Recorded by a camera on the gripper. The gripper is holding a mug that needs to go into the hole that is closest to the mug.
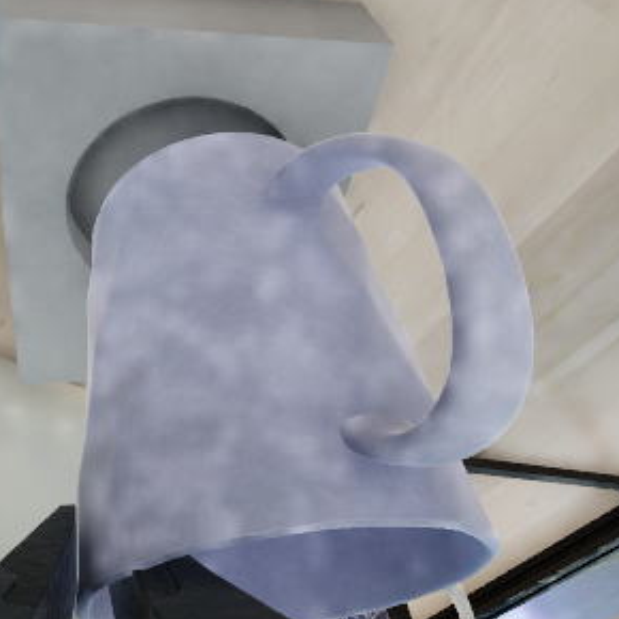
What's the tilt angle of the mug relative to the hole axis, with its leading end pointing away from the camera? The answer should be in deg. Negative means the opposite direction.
-10.5
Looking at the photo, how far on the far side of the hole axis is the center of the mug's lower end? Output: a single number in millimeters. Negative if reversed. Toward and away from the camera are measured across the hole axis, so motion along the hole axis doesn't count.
-3.3
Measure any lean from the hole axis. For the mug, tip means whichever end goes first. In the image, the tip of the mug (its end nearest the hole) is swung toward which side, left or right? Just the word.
right
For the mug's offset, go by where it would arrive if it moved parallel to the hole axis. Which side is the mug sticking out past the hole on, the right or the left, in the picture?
right
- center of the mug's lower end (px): (217, 230)
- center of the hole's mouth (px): (185, 212)
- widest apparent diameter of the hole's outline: 239 px
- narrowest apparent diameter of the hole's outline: 201 px
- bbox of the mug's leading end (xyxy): [96, 132, 336, 304]
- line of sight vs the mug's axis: 47.8°
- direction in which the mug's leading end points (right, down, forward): [-0.11, -0.85, 0.52]
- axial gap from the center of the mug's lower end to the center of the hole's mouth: 16.9 mm
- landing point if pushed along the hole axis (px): (208, 197)
